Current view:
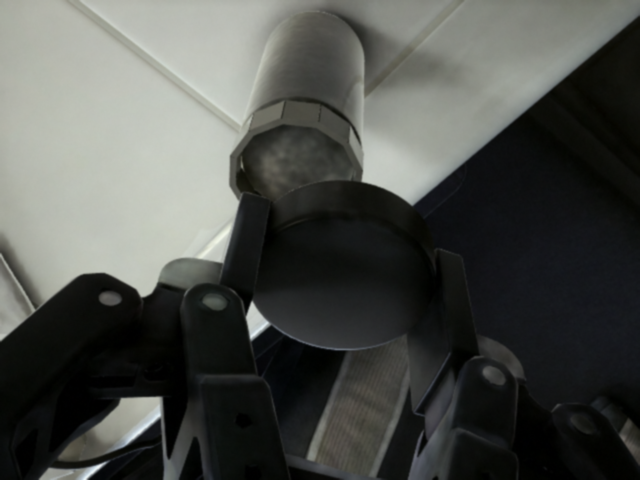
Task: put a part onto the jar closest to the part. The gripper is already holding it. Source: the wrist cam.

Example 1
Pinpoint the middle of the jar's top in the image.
(295, 179)

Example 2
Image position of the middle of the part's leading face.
(343, 252)

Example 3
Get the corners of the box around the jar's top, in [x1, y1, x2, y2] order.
[228, 118, 361, 232]

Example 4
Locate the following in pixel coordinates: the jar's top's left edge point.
(227, 171)

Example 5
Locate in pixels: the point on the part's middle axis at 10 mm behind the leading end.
(340, 280)

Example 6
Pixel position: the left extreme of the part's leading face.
(252, 242)

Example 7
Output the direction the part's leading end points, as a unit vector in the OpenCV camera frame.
[0.08, -0.65, 0.75]

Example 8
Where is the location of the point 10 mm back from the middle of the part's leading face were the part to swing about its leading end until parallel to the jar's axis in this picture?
(341, 278)

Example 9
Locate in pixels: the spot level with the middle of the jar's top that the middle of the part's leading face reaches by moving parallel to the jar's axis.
(346, 176)

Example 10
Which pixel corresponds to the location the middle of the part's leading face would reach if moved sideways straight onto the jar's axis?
(283, 254)

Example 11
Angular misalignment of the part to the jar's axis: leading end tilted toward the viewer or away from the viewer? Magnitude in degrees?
4 degrees toward

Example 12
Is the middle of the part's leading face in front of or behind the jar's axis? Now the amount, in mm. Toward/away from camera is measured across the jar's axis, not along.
2.5 mm in front

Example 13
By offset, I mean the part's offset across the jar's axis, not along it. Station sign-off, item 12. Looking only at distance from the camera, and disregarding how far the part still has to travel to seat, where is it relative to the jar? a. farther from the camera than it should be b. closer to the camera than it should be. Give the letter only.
b

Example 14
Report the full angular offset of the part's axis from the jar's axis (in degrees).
4
